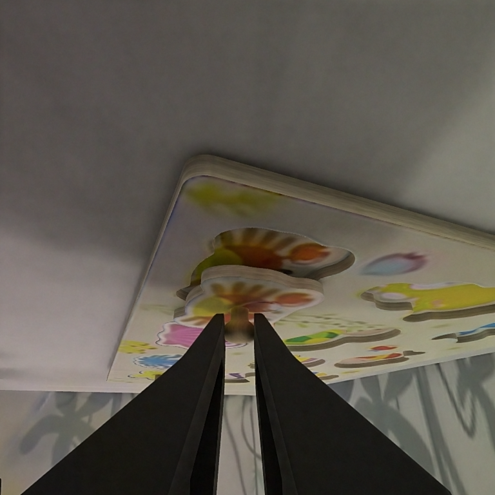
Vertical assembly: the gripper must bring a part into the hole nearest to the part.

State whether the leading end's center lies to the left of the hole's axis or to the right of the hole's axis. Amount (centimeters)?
0.5 cm left
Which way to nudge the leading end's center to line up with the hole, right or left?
right
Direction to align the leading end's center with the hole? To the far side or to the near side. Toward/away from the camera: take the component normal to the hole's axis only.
near side
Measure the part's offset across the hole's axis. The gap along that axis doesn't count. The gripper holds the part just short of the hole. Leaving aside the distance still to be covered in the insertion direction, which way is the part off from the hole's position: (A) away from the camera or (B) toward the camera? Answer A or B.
A
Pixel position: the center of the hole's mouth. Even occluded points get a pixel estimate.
(257, 280)
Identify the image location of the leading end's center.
(243, 301)
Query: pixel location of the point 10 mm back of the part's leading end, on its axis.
(242, 327)
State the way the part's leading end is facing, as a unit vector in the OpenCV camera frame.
[0.00, -0.87, 0.49]
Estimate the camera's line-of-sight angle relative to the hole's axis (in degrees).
66.7
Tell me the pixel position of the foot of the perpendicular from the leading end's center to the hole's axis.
(258, 282)
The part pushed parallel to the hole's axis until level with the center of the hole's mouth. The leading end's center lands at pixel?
(243, 299)
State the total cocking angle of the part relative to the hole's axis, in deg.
0.7
